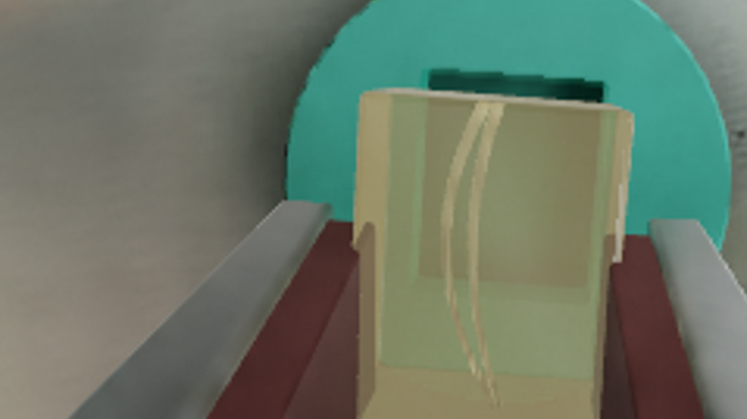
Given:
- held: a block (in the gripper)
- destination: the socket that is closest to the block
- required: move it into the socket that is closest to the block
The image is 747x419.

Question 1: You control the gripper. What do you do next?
It's lined up and straight, so push it straight in.
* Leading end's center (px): (495, 237)
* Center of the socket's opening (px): (507, 189)
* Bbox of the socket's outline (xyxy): [408, 67, 608, 305]
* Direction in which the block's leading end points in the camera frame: [0.00, -0.17, 0.98]
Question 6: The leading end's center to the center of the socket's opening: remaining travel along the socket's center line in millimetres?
Unclear when looking along the axis: roughly 28 to 40 mm. A look from the side would help.
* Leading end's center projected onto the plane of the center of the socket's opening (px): (507, 187)
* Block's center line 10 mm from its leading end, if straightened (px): (488, 263)
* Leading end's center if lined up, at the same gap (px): (493, 240)
